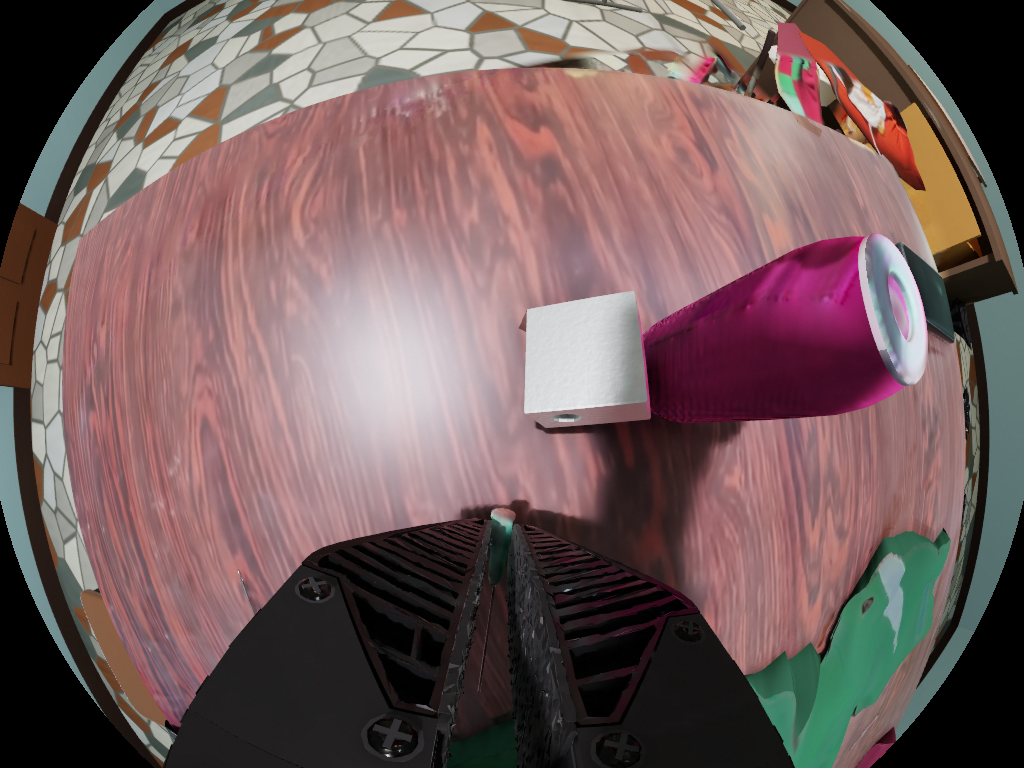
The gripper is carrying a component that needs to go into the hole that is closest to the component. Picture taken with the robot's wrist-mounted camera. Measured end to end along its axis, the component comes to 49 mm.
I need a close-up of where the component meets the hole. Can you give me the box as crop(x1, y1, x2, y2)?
crop(370, 350, 700, 680)
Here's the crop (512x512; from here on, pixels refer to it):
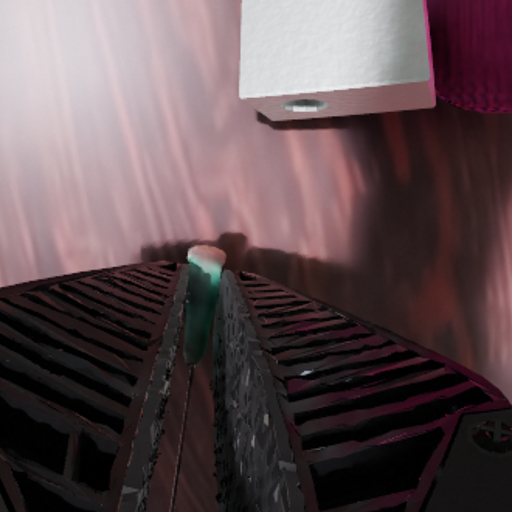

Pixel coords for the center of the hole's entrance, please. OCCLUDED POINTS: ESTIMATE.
[305, 105]

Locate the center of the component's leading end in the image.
[206, 254]

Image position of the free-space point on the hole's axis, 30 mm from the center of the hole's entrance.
[303, 266]

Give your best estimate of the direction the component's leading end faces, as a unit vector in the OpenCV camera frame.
[0.10, -0.68, 0.73]

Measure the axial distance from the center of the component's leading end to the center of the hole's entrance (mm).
28.2 mm

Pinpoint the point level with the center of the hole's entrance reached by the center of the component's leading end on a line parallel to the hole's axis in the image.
[213, 103]

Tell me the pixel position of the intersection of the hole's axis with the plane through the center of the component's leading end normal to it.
[303, 256]

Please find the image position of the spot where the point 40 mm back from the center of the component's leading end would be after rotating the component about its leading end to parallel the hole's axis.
[198, 462]

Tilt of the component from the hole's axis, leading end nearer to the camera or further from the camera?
Further

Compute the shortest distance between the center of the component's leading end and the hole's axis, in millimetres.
17.4 mm
